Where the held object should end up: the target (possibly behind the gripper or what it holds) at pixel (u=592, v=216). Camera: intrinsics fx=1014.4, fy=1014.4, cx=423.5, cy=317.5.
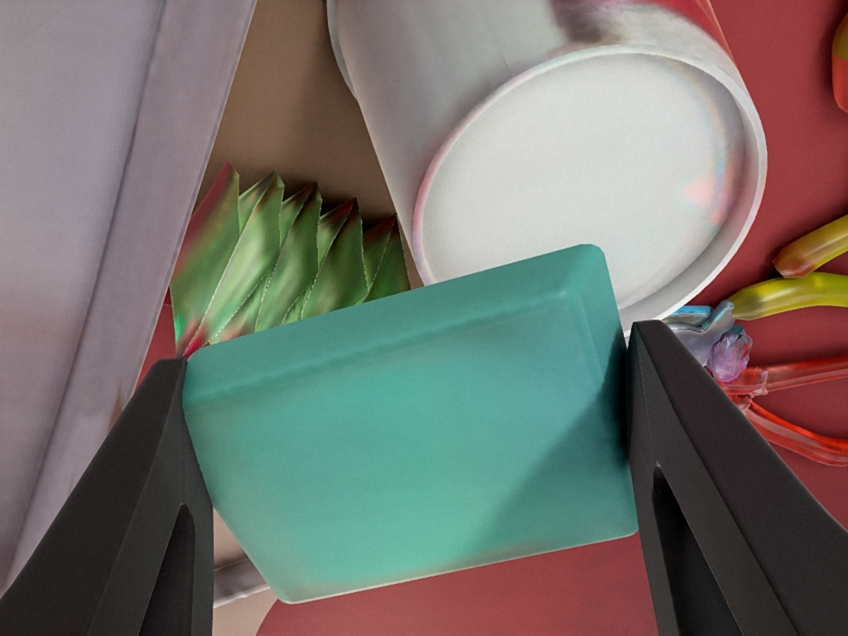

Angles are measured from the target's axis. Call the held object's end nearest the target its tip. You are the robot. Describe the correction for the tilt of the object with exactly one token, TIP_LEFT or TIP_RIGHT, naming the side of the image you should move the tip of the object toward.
TIP_LEFT

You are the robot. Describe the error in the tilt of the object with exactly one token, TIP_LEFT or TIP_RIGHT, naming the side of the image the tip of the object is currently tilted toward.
TIP_RIGHT

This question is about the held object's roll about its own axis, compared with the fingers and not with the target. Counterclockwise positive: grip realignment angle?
-14°

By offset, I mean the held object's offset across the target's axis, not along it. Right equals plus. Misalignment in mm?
-27.7 mm

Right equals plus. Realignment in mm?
27.7 mm
